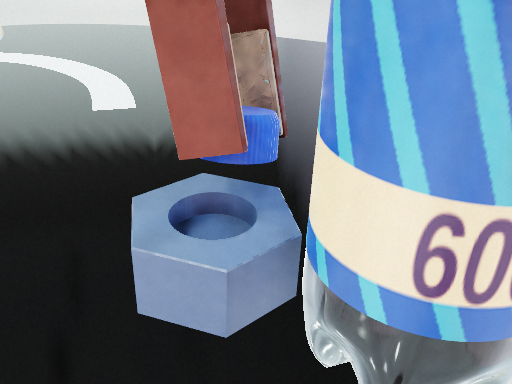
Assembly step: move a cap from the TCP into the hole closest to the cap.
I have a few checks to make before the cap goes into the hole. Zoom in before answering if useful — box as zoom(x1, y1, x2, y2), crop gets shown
zoom(130, 50, 340, 260)
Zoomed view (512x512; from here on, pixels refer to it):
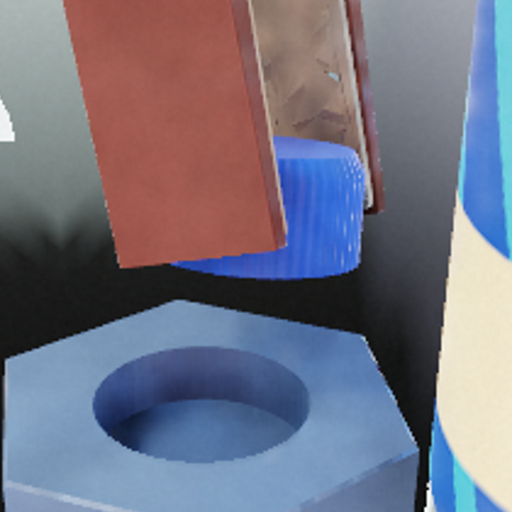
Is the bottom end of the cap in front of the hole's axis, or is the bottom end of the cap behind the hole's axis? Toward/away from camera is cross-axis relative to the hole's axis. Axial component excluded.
behind
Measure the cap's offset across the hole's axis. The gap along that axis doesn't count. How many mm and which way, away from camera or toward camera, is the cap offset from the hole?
13 mm away from the camera.
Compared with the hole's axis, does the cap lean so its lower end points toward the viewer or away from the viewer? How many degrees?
14 degrees toward
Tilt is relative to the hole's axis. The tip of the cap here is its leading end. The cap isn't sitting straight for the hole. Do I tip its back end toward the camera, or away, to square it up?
Toward
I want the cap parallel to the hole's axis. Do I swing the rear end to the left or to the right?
left
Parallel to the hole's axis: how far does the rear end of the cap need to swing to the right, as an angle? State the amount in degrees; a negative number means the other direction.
-2
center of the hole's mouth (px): x=202, y=400
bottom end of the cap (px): x=255, y=255
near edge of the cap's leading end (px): x=258, y=278
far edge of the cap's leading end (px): x=252, y=235
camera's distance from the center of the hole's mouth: 18.0 cm
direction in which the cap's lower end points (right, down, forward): [-0.07, 0.96, 0.27]
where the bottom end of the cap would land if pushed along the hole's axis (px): x=253, y=353
